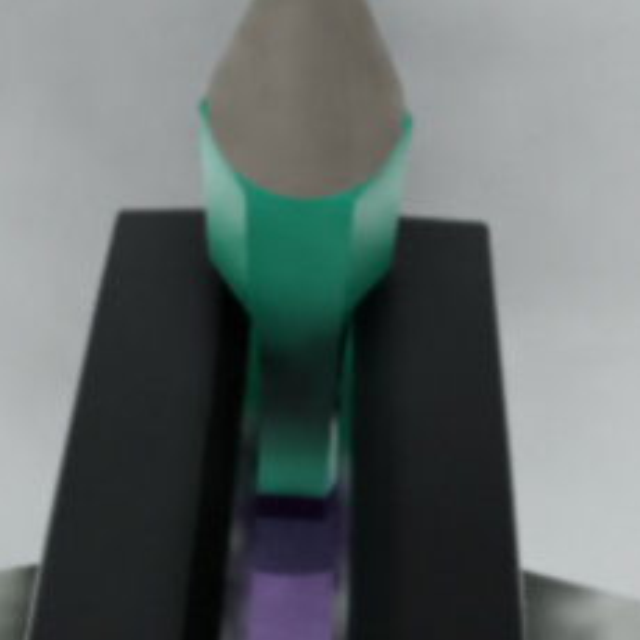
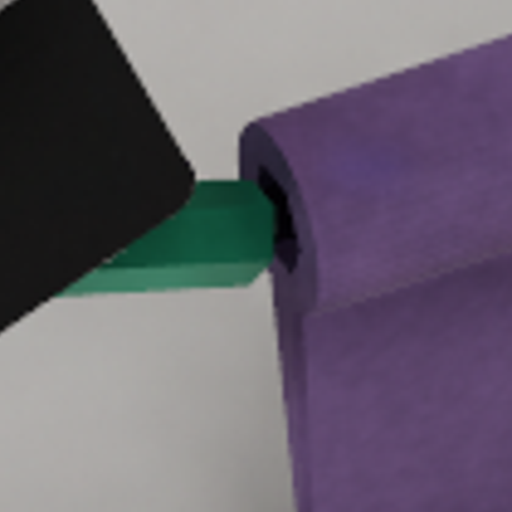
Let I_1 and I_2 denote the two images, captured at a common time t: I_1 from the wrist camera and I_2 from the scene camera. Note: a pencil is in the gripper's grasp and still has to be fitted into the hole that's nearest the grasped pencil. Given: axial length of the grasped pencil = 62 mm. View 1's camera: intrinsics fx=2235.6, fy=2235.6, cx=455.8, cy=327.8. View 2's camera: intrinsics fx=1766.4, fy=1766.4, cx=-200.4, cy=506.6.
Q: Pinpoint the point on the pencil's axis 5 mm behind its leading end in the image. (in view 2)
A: x=196, y=235

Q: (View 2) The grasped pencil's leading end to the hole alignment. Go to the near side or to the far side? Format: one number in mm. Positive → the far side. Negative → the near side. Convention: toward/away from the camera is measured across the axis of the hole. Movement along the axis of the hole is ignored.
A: -0.4

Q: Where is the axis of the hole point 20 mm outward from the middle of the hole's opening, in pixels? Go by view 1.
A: x=304, y=251

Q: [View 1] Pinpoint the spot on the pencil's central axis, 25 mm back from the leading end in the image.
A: x=298, y=300

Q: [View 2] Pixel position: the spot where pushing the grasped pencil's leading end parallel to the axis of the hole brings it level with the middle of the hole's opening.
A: x=277, y=224

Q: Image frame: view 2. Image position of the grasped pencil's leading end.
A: x=255, y=232

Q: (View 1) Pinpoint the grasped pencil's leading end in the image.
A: x=292, y=438

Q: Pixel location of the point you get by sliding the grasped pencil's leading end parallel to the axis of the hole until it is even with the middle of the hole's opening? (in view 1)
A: x=291, y=455

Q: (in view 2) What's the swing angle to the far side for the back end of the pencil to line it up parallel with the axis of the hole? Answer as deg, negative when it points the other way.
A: 12

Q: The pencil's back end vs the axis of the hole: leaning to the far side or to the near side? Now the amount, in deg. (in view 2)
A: 12° to the near side

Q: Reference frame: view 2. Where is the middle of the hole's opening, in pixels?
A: x=277, y=220

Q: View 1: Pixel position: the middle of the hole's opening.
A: x=290, y=462

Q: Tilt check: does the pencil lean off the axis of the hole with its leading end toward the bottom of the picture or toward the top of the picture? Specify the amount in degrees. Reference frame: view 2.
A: 14° down

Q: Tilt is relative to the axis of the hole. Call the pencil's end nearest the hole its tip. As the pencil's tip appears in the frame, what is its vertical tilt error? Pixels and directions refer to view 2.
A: Tip tilted down

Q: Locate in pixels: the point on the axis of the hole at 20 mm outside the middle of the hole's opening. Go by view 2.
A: x=34, y=300

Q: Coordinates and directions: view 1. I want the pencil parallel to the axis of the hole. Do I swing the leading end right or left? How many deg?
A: 0°

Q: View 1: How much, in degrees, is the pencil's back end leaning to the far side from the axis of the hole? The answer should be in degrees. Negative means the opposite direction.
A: -19
